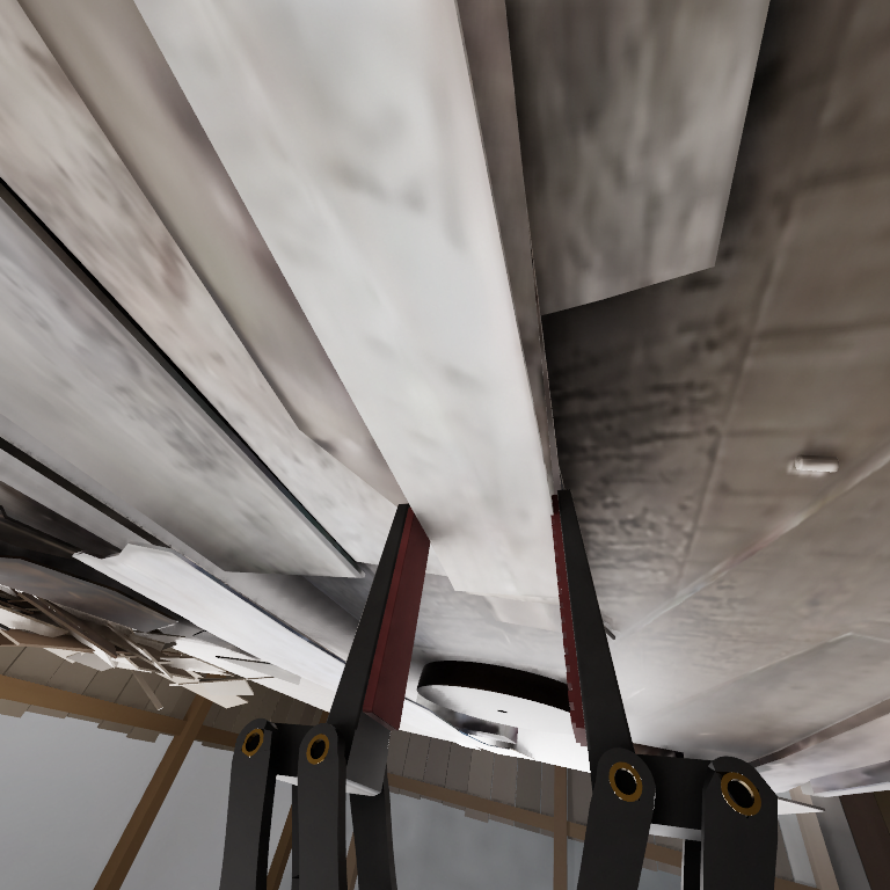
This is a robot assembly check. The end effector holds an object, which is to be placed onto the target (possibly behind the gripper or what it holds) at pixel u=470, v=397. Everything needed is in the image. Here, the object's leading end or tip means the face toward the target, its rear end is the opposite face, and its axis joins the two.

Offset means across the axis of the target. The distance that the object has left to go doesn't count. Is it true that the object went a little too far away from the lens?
No
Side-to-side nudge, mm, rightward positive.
6.0 mm
